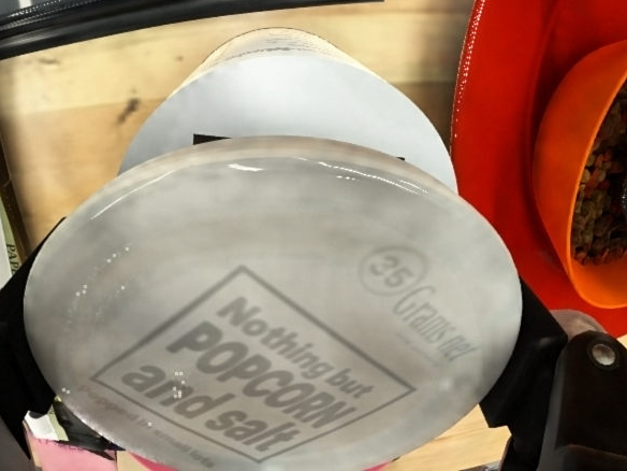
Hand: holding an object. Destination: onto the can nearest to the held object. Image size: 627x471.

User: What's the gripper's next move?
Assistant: Tilt the object's back end 5° closer to the camera, pivoting on its leading end. Move the object 3.1 mm right and 6.6 mm closer to the camera. Then guide it straight on.
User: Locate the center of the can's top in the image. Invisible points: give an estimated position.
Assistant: [286, 241]
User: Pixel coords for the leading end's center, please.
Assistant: [271, 356]
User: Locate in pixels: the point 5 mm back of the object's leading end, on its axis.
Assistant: [271, 381]
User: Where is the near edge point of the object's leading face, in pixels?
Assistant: [262, 132]
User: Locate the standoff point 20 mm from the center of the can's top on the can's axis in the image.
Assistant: [290, 303]
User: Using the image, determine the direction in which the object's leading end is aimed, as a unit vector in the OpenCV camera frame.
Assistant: [0.04, -0.43, 0.90]
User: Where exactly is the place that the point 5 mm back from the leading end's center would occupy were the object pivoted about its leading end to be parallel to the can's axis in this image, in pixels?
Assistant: [271, 379]
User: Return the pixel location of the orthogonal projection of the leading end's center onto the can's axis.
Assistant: [291, 327]
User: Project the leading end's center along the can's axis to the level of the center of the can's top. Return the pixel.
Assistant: [272, 268]
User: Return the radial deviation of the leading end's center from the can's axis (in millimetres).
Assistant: 7.3 mm
